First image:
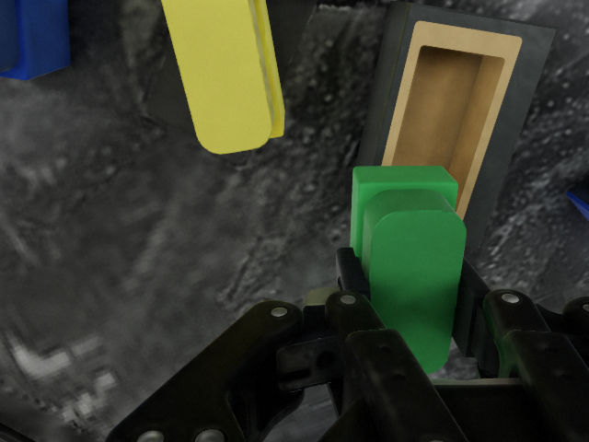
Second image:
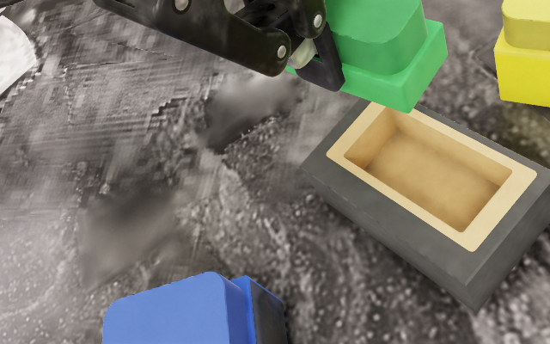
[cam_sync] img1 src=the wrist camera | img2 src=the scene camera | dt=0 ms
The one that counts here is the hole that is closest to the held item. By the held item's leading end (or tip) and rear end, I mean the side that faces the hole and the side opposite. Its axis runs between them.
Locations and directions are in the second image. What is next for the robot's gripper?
Roll the held item 9 deg clockwise, as seen from its rear end. Shift the held item 6.7 mm to the right and 39.7 mm nearer to the camera. Then guide it straight in.
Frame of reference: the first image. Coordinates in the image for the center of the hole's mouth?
[439, 136]
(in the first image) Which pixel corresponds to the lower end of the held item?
[391, 246]
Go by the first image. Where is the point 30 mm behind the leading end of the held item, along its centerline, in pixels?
[408, 290]
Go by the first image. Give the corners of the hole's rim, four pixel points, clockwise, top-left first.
[421, 44], [506, 58], [455, 214], [381, 204]
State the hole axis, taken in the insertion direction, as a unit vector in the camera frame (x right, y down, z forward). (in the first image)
[0.00, -0.43, 0.90]
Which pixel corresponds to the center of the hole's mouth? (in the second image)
[421, 163]
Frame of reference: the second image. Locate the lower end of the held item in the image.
[362, 63]
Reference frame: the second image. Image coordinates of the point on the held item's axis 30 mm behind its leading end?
[343, 12]
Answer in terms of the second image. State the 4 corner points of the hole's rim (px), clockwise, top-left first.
[387, 104], [514, 171], [461, 233], [342, 156]
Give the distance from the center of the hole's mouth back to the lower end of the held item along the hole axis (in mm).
27.4 mm
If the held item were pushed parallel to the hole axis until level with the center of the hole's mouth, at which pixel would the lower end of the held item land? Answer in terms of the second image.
[378, 100]
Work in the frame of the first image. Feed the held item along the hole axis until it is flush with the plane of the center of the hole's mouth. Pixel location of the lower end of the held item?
[379, 215]
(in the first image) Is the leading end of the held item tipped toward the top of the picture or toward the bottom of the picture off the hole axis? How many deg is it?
down, 2 deg
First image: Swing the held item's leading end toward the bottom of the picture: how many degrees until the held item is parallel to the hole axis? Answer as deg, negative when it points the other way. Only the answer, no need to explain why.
-2
